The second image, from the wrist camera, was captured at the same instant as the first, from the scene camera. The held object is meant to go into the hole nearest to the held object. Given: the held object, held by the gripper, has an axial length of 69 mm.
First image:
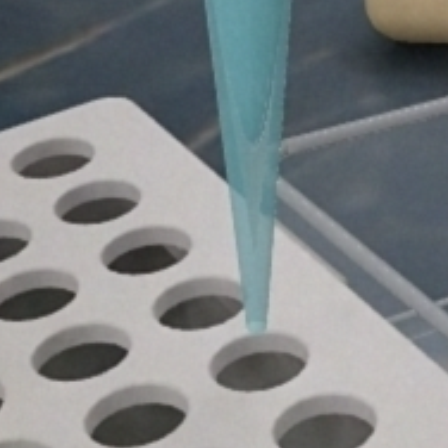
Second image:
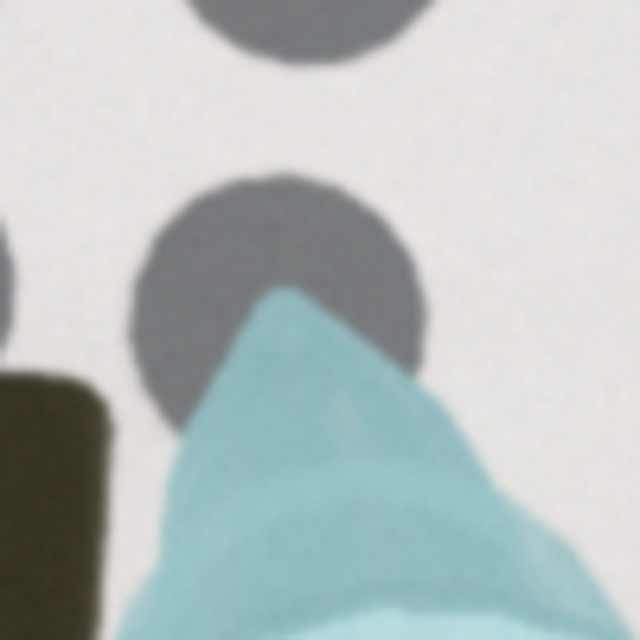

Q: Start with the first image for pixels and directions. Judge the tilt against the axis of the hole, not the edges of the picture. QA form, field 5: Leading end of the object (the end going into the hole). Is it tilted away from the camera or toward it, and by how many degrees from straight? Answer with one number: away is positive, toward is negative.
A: 4°
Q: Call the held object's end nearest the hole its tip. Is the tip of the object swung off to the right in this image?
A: No.
